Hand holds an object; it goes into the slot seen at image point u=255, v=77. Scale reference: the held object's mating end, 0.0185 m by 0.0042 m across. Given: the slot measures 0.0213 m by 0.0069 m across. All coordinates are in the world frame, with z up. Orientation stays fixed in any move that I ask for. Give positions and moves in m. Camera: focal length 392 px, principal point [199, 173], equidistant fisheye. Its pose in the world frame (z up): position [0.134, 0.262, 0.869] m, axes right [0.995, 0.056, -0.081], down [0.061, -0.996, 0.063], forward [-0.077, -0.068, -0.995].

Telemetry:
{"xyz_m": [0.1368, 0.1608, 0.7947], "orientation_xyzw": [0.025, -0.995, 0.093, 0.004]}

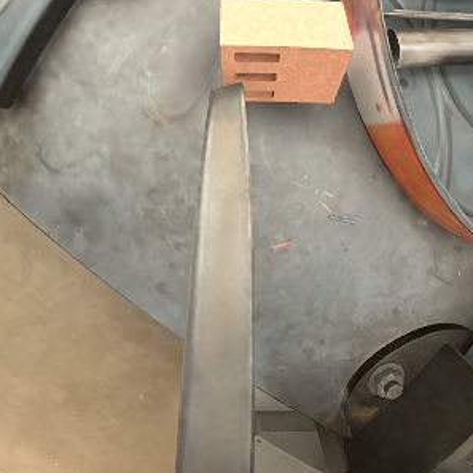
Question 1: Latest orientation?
[0.025, -0.995, 0.093, 0.004]
